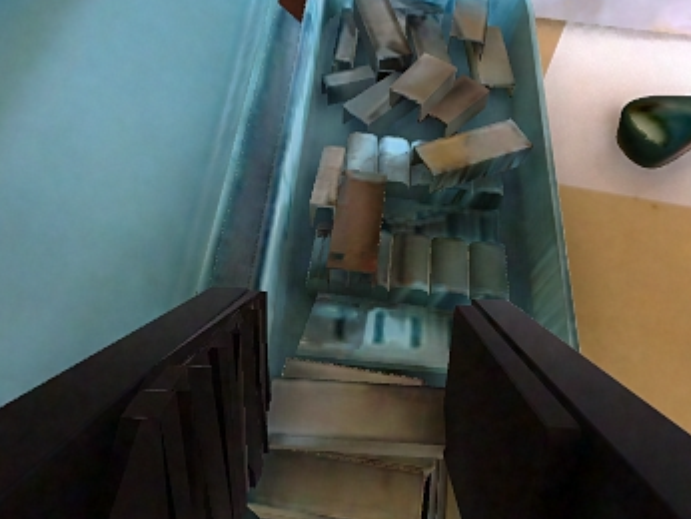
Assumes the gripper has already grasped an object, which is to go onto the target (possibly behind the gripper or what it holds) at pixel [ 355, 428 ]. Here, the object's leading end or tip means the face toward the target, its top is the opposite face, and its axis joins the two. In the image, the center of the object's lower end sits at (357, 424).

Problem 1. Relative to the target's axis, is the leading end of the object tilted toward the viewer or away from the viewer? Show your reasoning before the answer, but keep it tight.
If it were straight, the object would be seen about 19° from end-on
It's seen about 25° from end-on
Its top leans 25 - 19 = 6° away from the viewer, so its leading end points toward the viewer
=> toward
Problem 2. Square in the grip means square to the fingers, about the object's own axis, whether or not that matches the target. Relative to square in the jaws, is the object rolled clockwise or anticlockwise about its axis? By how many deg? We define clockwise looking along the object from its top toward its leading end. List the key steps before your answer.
Across its leading end, its midline runs from (272, 419) to (441, 429)
Square in the fingers, that would run from (272, 421) to (441, 427)
So it's rolled about 2° clockwise
=> clockwise, 2°
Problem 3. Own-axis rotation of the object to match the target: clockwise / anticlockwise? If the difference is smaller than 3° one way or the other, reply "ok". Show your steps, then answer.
Across its leading end, its midline runs from (272, 419) to (441, 429)
Matched to the target, that would run from (274, 411) to (441, 437)
So it's rolled about 6° anticlockwise
=> clockwise
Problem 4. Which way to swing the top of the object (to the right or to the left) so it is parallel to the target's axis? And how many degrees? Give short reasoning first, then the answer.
Leading end at (357, 424)
10 mm back along its center line: (358, 400)
If it were straight, that would be at (359, 405)
The difference has a component of 1.4 px to the left
At about 5.7 px/mm, that's 1.4 / 5.7 = 0.2 mm
Its top leans asin(0.2 / 10) = 1° that way, so its leading end points to the right
=> right, 1°
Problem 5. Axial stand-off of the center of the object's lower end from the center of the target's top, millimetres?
1.3 mm
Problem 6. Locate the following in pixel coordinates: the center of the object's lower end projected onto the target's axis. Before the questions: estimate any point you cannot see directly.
(355, 426)
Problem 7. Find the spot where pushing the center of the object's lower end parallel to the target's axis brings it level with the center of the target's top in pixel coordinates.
(357, 426)
